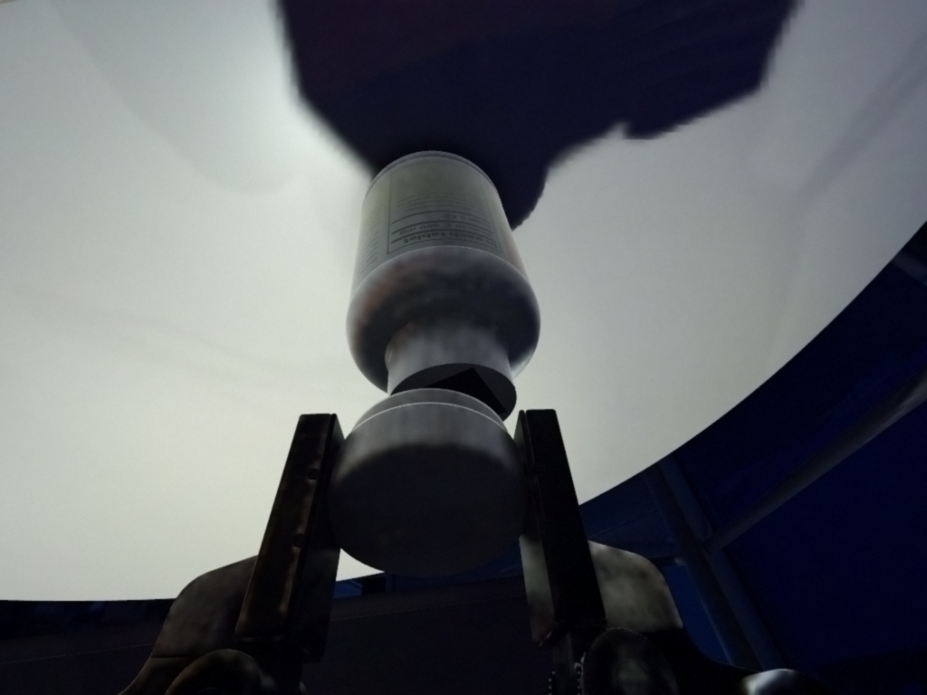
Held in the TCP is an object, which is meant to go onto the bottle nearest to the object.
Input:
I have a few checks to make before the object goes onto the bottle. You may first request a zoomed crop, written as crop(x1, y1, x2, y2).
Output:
crop(230, 260, 580, 610)
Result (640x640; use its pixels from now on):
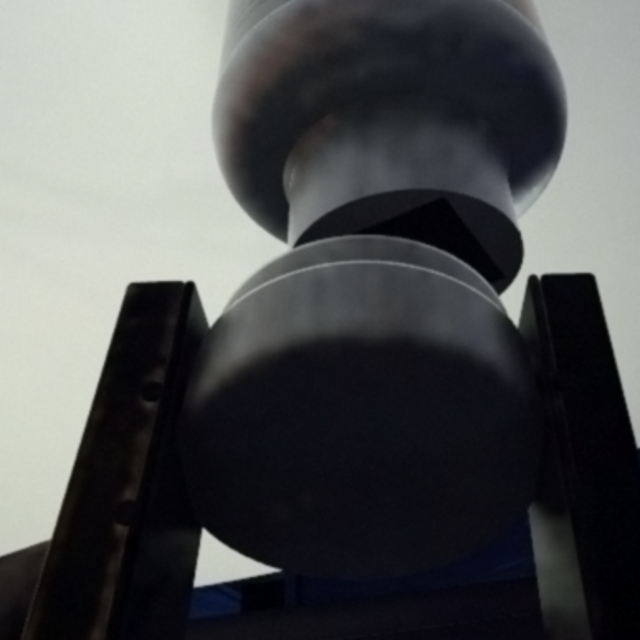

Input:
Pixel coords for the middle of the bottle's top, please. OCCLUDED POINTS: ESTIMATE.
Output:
[407, 268]

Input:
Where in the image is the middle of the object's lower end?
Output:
[366, 354]

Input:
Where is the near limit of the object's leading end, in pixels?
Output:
[355, 235]

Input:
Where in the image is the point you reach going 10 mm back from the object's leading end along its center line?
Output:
[364, 419]

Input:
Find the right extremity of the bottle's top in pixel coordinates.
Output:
[524, 257]

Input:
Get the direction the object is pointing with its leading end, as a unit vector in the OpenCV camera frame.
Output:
[-0.06, -0.51, 0.86]

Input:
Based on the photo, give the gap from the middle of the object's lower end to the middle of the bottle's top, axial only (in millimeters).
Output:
12

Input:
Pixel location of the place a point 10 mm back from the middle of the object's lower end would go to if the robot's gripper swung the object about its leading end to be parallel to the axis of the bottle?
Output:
[370, 432]

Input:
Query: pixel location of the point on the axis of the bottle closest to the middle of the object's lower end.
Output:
[415, 348]

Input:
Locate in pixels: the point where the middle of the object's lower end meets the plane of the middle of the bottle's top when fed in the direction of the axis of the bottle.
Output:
[361, 272]

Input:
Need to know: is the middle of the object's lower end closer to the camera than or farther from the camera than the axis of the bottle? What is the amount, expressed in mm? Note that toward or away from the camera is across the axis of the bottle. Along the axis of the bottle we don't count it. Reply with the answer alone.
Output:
0 mm

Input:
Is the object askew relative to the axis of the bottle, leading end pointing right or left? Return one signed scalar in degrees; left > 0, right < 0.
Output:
-3

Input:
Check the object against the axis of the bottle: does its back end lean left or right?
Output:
Left

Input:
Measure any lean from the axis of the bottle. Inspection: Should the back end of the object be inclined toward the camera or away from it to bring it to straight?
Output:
The back end should be inclined 15° away from the camera.

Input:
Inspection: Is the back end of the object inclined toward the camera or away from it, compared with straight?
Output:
The back end is inclined 15° toward the camera.

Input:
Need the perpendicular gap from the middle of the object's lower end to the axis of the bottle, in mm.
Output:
6
